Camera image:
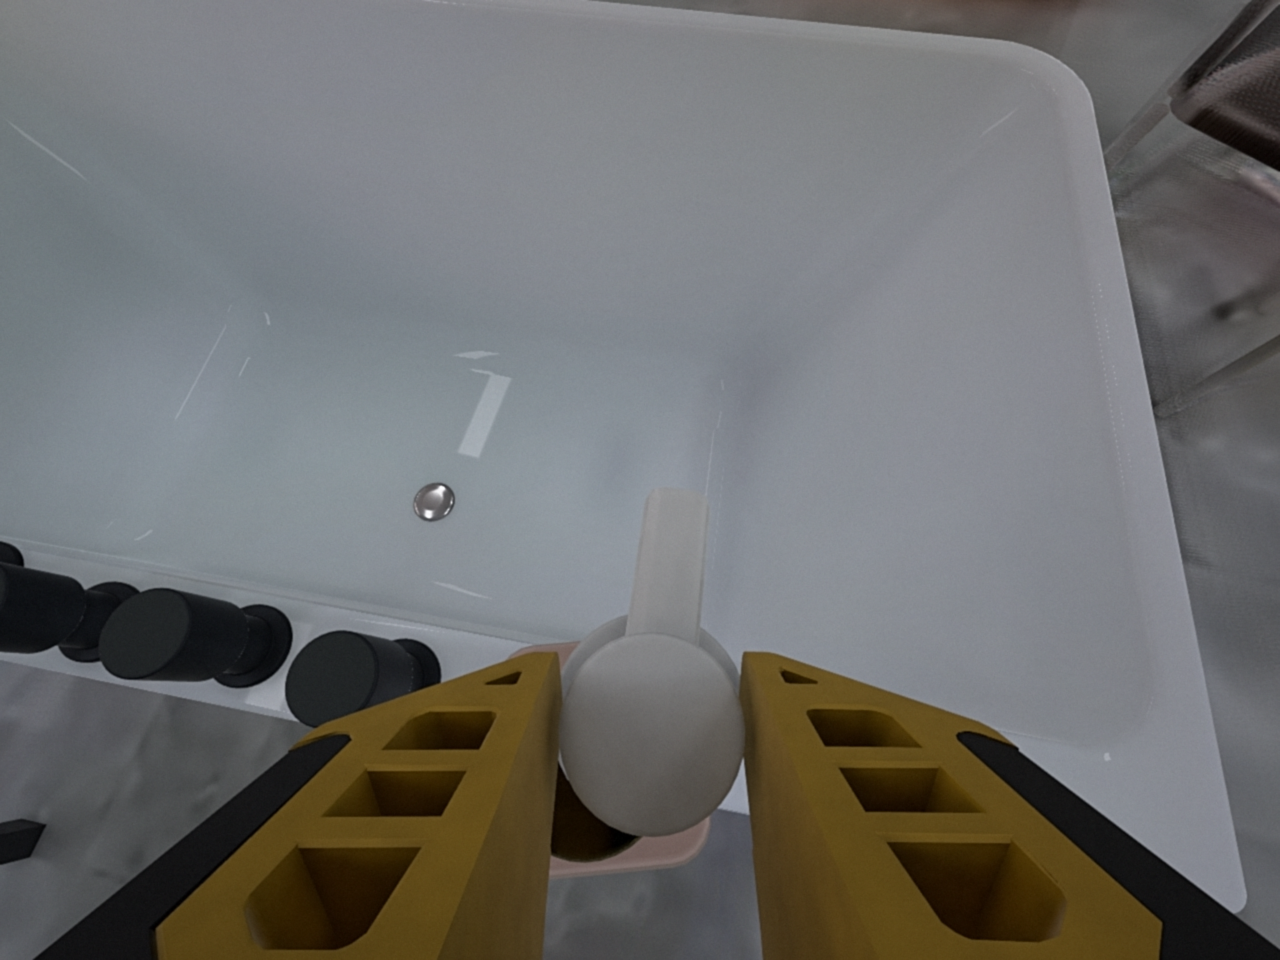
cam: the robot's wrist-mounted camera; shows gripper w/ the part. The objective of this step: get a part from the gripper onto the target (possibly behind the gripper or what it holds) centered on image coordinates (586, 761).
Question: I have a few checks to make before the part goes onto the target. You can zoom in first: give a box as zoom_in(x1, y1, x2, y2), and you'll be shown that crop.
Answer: zoom_in(420, 430, 940, 950)
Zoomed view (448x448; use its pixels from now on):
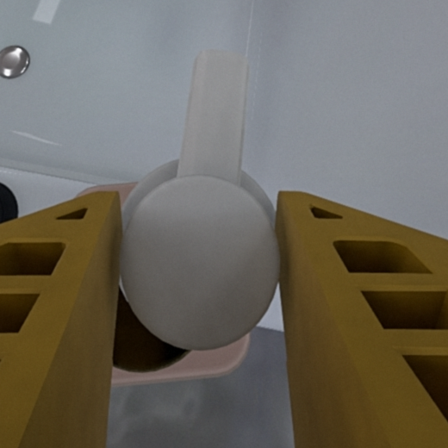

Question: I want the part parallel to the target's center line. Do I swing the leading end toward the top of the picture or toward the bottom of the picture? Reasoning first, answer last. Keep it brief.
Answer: Leading end at (197, 243)
30 mm back along its center line: (199, 253)
If it were straight, that would be at (199, 248)
The difference has a component of 5.2 px toward the bottom of the picture
At about 5.83 px/mm, that's 5.2 / 5.83 = 0.9 mm
Its tail end leans asin(0.9 / 30) = 2° that way, so its leading end points toward the top of the picture
So: down

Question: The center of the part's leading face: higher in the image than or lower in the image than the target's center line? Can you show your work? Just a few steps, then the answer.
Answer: Leading end at (197, 243), target at (143, 285)
Gap along the axis ≈ 18.5 mm
Pushed straight on, it lands at (197, 241)
Its miss has a component of 44.2 px toward the top of the picture
Scale that way ≈ 3.93 px/mm
Offset = 44.2 / 3.93 = 11.2 mm
So: higher

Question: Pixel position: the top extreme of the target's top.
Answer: (145, 206)

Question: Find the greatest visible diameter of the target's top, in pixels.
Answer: 168

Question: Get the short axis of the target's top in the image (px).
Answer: 147

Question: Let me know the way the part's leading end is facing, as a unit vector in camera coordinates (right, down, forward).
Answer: [0.01, 0.34, 0.94]

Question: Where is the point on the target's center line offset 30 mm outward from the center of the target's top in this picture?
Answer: (128, 301)

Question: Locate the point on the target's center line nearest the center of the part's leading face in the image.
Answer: (135, 294)
